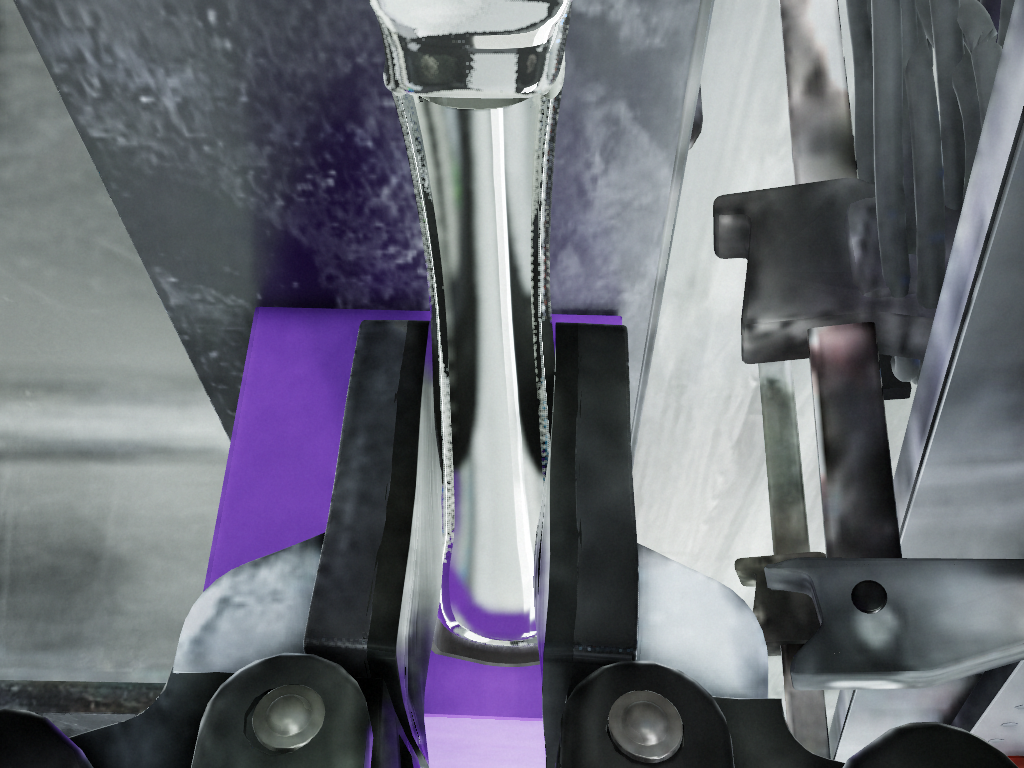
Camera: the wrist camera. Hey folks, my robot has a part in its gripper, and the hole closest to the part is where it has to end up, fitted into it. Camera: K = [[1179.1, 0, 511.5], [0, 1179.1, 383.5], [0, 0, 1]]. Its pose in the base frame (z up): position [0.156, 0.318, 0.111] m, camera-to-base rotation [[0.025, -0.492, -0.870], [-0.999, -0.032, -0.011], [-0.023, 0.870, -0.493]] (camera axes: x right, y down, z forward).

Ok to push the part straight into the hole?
Yes. It's lined up and straight, so guide it straight in.
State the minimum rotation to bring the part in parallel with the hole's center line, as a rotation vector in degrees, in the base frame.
[0, -2, 1]
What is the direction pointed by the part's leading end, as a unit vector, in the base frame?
[-1.00, -0.04, 0.03]
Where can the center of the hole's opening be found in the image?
(507,626)
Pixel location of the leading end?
(508,623)
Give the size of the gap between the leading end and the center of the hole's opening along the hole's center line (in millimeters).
1.9
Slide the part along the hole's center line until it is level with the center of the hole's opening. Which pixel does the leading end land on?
(508,627)
